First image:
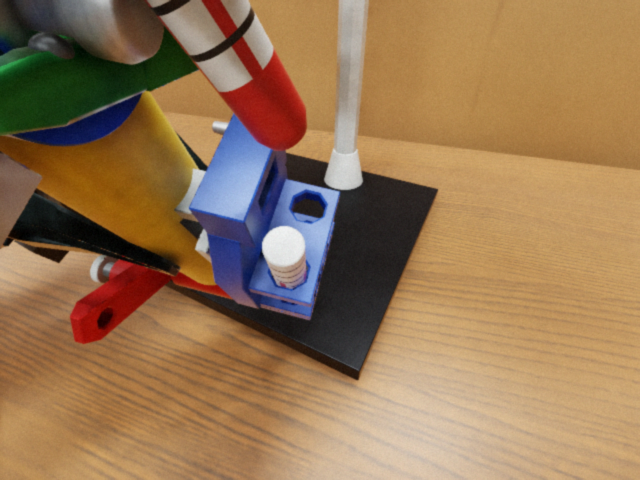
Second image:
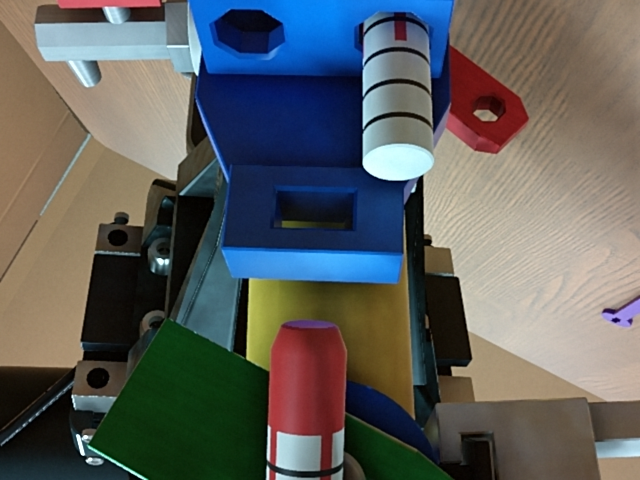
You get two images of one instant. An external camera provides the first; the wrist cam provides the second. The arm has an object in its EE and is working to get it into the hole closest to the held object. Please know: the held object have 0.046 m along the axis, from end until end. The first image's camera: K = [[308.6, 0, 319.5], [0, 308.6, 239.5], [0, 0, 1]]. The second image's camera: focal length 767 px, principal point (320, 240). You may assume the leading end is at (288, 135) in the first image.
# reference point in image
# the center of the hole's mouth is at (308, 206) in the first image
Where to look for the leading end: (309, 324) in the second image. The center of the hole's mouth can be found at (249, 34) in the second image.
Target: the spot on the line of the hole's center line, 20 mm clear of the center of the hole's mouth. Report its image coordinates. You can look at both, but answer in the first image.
(307, 166)

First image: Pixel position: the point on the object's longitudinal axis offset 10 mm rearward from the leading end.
(251, 79)

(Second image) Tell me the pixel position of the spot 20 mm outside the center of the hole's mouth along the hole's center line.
(239, 160)

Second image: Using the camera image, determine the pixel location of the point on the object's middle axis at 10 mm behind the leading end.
(306, 408)

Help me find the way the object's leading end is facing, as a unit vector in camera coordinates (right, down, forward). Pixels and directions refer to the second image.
[0.03, -1.00, -0.04]

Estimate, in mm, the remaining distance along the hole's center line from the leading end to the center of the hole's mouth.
41.8 mm

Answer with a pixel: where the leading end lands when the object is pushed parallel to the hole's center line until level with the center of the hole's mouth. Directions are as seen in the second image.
(321, 36)

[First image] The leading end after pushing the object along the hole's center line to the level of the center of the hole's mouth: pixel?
(298, 236)

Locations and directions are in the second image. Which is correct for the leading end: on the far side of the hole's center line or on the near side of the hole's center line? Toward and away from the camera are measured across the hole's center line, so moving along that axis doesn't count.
near side

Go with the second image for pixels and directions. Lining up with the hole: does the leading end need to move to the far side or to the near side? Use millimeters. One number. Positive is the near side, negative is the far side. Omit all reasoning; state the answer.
-0.8

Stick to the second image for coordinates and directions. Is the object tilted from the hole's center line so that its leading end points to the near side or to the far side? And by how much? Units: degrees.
26° to the near side

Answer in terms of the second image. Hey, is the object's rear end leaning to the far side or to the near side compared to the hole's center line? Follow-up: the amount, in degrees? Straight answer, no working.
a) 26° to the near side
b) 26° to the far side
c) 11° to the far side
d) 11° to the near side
b

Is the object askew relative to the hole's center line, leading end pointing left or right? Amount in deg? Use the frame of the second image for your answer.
2° left

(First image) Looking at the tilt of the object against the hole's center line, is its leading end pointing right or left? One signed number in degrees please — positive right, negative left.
24

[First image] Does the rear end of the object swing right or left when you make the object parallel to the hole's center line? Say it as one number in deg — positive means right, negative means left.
24
